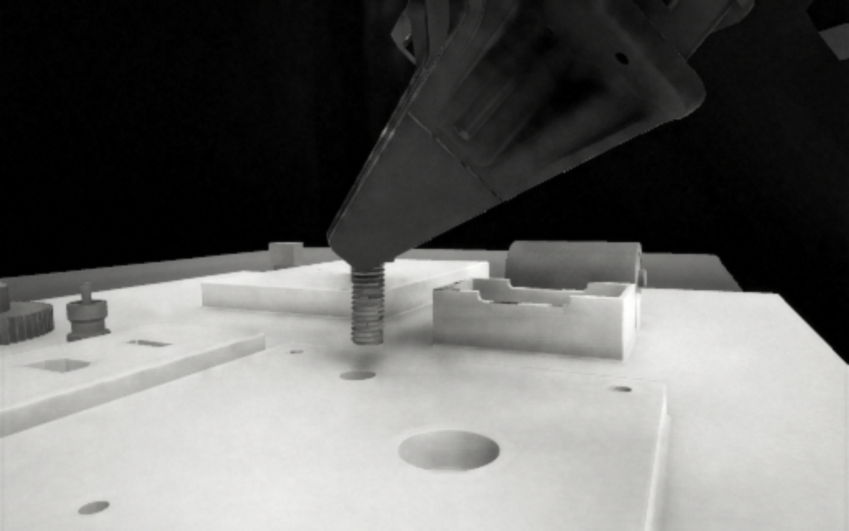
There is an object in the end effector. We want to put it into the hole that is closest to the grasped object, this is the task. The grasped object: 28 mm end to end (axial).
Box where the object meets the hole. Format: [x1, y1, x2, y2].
[280, 220, 450, 390]
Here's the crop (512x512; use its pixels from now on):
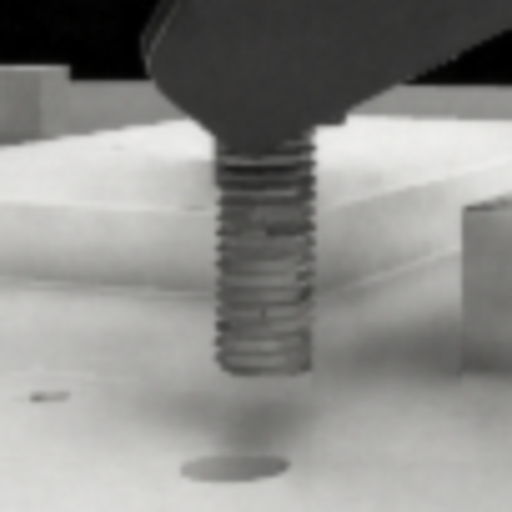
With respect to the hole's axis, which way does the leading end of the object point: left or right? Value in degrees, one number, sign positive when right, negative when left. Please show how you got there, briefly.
Leading end at [263, 365]
10 mm back along its center line: [265, 245]
If it were straight, that would be at [260, 245]
The difference has a component of 4.9 px right
At about 12.33 px/mm, that's 4.9 / 12.33 = 0.4 mm
Its tail end leans asin(0.4 / 10) = 2° that way, so its leading end points left
=> -2
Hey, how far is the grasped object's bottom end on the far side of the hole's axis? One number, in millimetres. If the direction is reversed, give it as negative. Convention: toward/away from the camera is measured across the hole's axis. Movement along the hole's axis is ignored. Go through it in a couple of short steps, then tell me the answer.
Leading end at [263, 365], hole at [234, 465]
Gap along the axis ≈ 8.1 mm
Pushed straight in, it lands at [265, 461]
Its miss has a component of 2.3 px away from the camera
Scale that way ≈ 3.41 px/mm
Offset = 2.3 / 3.41 = 0.7 mm
=> 0.7
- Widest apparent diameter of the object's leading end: 100 px
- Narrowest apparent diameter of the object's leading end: 25 px
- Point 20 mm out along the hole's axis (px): [228, 224]
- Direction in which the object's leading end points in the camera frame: [-0.03, 0.99, 0.12]
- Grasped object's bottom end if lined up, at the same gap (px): [232, 369]
